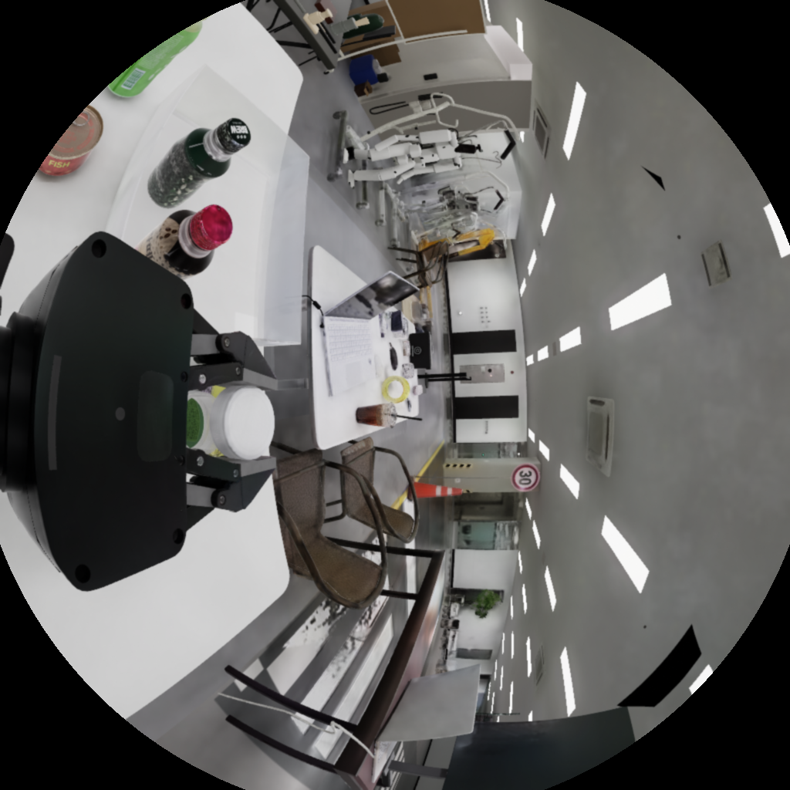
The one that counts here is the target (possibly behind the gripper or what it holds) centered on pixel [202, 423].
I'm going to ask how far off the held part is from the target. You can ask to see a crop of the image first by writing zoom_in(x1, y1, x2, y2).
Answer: zoom_in(140, 360, 260, 480)
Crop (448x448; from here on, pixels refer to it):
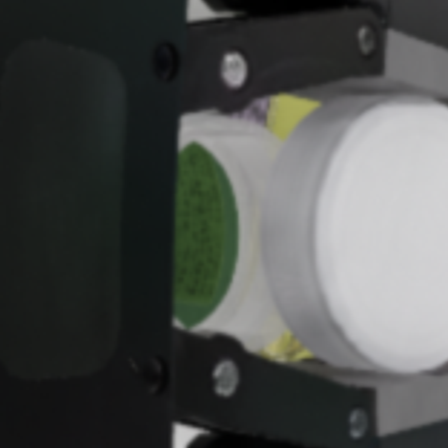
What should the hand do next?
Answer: Shift the held part 1.7 mm down in the image and 10.8 mm toward the camera. Then slide it straight on.
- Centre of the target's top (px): [234, 237]
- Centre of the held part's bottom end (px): [362, 232]
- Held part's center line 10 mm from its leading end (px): [409, 234]
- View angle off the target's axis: 35.1 degrees
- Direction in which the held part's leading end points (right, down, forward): [-0.96, 0.03, 0.28]
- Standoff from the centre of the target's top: 18.2 mm
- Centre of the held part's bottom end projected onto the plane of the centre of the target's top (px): [288, 229]
